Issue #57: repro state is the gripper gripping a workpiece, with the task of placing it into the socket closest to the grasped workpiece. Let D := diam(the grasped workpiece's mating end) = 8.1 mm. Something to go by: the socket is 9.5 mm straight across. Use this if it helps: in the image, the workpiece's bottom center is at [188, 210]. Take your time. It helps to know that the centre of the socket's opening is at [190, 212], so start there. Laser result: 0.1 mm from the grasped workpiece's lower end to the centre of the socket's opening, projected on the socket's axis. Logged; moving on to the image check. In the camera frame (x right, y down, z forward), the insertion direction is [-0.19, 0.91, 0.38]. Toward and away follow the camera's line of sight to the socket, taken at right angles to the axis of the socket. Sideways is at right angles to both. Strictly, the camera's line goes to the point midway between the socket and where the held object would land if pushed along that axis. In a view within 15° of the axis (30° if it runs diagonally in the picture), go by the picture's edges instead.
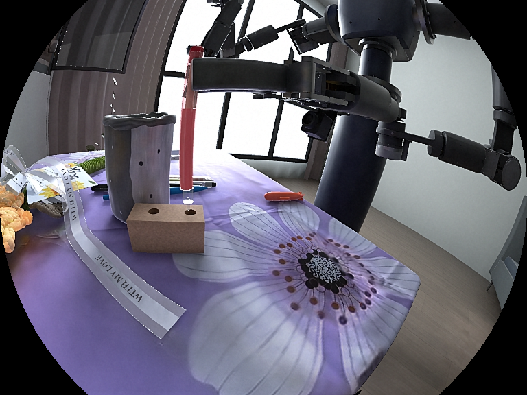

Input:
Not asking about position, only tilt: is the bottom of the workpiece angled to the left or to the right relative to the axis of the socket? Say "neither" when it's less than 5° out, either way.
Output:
neither
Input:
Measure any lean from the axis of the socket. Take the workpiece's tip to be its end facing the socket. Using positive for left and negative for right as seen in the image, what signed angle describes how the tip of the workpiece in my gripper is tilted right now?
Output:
-3.5°
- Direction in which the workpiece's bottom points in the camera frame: [-0.14, 0.90, 0.41]
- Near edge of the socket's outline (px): [190, 215]
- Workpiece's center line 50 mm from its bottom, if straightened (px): [192, 147]
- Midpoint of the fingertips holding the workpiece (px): [194, 76]
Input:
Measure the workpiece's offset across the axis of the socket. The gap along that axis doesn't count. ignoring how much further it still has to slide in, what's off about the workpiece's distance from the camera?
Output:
it's too far
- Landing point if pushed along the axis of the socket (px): [188, 210]
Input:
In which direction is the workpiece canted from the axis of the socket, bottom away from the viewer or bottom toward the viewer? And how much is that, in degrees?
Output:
Away, 0.9°
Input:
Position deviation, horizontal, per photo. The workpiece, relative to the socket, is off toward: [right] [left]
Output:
Left
